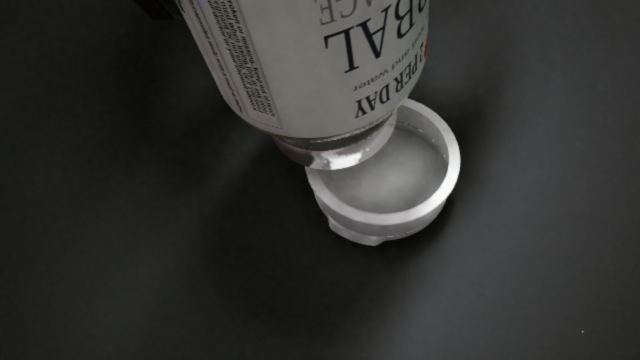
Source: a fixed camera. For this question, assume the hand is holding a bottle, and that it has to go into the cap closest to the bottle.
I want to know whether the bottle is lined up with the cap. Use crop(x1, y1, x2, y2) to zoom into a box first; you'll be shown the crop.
crop(160, 0, 520, 360)
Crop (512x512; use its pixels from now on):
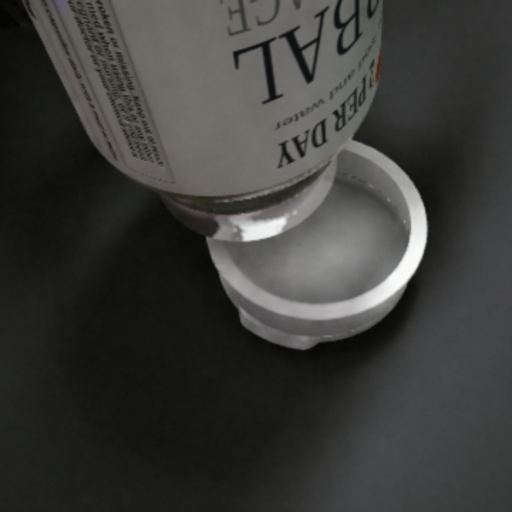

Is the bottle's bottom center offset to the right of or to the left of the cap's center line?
left

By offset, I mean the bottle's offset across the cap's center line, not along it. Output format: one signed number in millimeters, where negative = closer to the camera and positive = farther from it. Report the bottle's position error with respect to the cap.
12.1

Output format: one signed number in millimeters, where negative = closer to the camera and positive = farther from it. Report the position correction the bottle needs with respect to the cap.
-12.1

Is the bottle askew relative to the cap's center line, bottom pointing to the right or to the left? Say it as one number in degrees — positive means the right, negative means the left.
5

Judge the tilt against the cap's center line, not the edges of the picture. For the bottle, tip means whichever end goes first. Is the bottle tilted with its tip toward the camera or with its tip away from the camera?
It's tilted 2° with its tip away from the camera.
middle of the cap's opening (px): (314, 219)
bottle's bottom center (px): (245, 161)
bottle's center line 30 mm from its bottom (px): (221, 53)
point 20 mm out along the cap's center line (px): (318, 153)
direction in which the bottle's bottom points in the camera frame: [0.14, 0.47, 0.87]
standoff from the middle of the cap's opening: 2.4 mm
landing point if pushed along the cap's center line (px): (245, 169)
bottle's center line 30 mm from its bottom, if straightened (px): (236, 47)
